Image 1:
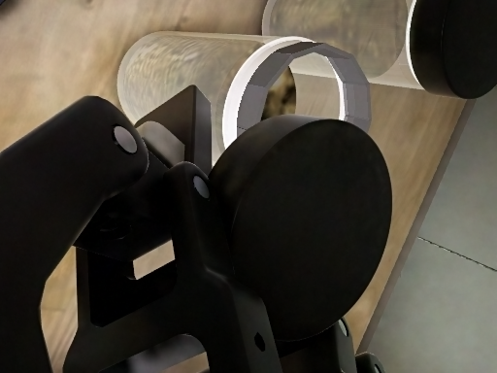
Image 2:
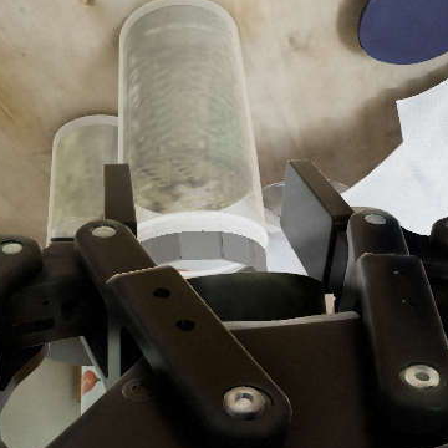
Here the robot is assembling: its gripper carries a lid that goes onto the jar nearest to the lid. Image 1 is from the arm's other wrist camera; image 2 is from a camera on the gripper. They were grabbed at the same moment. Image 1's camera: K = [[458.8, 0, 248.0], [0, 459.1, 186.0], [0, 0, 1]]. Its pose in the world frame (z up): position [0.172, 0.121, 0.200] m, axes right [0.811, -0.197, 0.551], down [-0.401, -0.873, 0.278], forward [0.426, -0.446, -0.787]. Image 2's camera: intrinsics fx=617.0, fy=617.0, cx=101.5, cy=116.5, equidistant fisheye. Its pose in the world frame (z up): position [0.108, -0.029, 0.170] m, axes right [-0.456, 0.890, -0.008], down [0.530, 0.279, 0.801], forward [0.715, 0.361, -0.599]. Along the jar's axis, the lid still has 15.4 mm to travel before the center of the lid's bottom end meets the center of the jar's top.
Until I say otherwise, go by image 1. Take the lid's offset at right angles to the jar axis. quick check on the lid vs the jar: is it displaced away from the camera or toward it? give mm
toward the camera, 14.1 mm
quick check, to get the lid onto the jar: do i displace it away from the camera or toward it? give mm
away from the camera, 14.1 mm
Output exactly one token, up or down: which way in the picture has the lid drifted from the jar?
down
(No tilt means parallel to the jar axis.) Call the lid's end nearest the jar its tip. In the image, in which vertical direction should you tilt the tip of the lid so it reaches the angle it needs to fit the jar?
Up
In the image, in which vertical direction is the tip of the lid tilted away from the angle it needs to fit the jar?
Down
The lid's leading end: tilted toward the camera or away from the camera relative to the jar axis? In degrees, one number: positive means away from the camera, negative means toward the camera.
-0.9
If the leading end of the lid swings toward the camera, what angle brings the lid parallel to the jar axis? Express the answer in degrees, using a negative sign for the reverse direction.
-0.9
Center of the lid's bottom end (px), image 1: x=283, y=219
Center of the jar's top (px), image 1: x=318, y=126
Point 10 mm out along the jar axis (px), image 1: x=343, y=132
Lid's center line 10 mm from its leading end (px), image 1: x=312, y=230
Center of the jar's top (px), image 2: x=193, y=287
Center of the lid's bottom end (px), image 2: x=222, y=301
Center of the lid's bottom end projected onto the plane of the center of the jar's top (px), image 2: x=218, y=246
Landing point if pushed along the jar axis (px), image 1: x=248, y=200
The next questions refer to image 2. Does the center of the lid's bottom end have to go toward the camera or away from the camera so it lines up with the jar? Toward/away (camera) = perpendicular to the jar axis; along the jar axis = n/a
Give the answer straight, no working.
Away
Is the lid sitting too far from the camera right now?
No
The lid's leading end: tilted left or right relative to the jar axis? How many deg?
Left, 0.3°
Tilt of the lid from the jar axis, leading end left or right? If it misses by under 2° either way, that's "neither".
neither
